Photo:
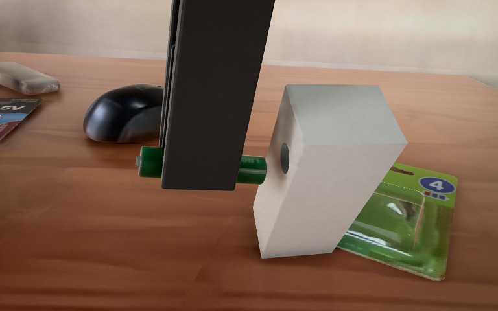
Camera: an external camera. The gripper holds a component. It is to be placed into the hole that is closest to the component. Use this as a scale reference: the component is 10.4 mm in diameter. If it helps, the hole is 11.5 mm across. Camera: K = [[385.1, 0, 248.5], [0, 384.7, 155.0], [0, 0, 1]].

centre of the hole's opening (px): x=284, y=158
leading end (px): x=262, y=170
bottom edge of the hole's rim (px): x=285, y=174
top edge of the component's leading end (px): x=263, y=156
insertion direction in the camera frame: [0.98, -0.03, 0.19]
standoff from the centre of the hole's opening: 8 mm
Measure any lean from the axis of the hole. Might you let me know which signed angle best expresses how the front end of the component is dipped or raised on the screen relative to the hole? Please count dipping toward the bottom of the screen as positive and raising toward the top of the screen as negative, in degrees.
+6°
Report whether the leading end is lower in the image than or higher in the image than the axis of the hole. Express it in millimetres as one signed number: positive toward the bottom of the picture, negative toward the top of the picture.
4
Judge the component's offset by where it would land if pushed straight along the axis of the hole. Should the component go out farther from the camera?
No
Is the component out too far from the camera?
Yes
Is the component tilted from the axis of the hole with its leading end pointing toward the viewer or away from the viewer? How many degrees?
8 degrees away
